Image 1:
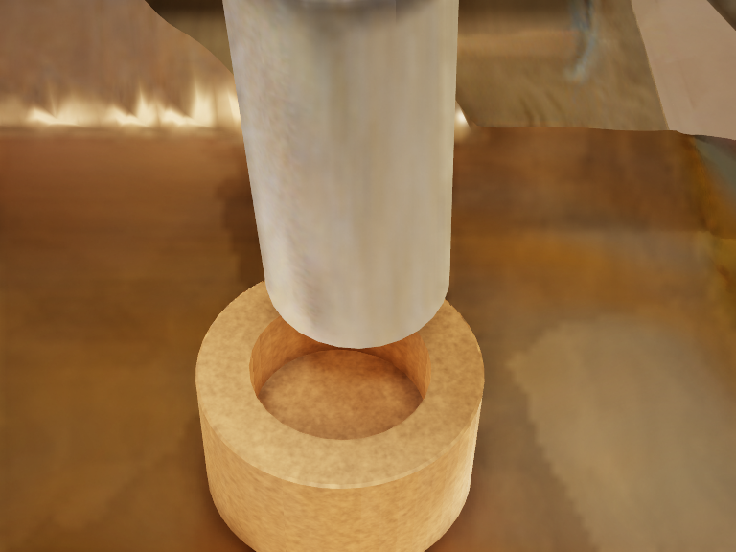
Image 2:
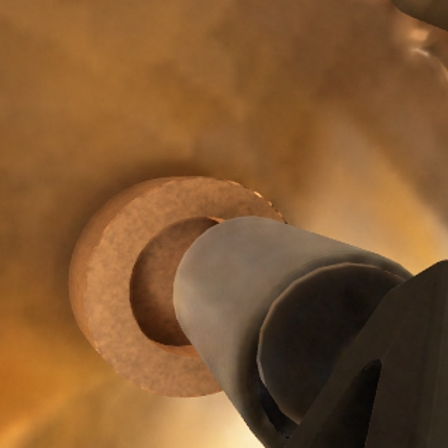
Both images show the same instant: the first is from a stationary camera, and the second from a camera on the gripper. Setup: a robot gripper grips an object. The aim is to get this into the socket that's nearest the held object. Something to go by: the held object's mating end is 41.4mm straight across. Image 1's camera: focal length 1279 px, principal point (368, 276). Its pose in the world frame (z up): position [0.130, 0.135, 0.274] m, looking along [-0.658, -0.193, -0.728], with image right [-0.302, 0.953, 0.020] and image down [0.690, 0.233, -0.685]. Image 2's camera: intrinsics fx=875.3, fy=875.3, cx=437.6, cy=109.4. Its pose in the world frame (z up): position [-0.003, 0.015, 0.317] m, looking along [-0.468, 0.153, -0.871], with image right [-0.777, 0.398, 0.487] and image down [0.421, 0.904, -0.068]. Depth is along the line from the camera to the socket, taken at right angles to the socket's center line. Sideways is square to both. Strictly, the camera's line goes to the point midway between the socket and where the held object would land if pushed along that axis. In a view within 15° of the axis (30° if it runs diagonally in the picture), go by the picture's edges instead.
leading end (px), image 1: (357, 274)
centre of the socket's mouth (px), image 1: (340, 365)
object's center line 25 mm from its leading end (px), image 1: (356, 200)
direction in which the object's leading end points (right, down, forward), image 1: [0.00, 0.61, 0.79]
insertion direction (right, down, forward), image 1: [-0.02, 0.69, 0.73]
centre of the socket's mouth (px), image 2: (200, 286)
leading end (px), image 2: (246, 287)
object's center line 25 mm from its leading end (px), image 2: (265, 303)
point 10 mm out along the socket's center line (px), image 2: (208, 289)
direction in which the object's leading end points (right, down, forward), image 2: [-0.41, 0.02, 0.91]
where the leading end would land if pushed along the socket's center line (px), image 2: (222, 278)
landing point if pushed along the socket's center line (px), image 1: (355, 345)

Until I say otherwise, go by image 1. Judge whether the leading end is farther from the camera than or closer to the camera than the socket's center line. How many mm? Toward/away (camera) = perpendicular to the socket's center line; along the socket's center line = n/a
6 mm farther

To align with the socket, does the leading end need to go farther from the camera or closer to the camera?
closer

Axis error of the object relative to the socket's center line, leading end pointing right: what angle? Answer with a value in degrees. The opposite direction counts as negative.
1.4

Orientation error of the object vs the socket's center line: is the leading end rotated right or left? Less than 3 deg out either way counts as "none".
none

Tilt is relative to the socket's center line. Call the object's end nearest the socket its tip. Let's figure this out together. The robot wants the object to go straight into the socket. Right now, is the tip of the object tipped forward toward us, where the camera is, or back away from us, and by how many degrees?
Back away from us, 5.7 degrees.

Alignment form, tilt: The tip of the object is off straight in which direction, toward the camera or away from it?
The tip is off straight by 5.7° away from the camera.
